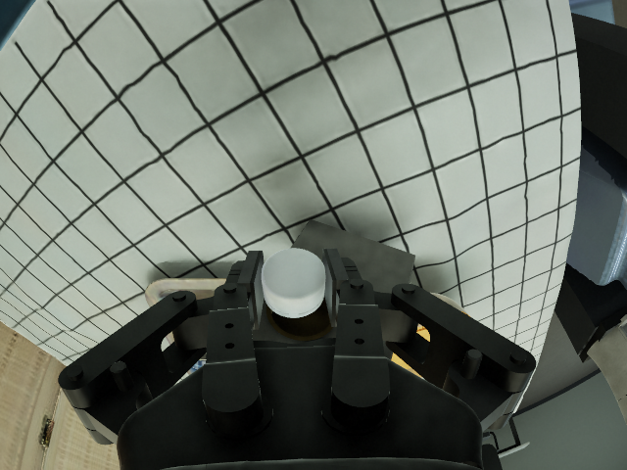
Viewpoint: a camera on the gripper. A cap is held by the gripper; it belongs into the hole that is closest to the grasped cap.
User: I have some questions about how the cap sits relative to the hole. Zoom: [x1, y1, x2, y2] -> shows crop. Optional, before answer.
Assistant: [220, 250, 360, 390]
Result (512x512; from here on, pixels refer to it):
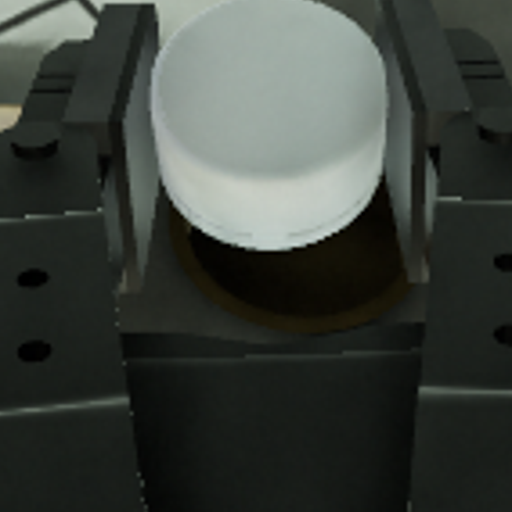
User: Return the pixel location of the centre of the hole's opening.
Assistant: (300, 220)
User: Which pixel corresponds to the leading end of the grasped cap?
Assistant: (270, 152)
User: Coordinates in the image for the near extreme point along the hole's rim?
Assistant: (288, 316)
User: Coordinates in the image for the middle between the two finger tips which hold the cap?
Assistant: (269, 85)
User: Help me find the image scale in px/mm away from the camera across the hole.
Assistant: 5.5
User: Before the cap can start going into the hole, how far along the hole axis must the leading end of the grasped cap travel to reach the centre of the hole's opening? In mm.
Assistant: 13 mm
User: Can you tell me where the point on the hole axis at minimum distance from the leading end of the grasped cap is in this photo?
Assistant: (309, 165)
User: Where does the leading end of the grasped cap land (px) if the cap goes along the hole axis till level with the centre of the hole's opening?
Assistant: (264, 208)
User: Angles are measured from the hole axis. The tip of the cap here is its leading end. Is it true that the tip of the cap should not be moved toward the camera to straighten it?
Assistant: No
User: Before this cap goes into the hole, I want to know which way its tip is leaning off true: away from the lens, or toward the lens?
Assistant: Away from the lens
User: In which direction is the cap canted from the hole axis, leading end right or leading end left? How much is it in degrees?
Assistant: Right, 4.7°
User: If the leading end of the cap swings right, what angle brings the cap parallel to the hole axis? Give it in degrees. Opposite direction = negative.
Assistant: -4.7
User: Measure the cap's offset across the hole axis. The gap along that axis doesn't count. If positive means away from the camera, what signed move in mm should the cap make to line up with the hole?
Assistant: -1 mm
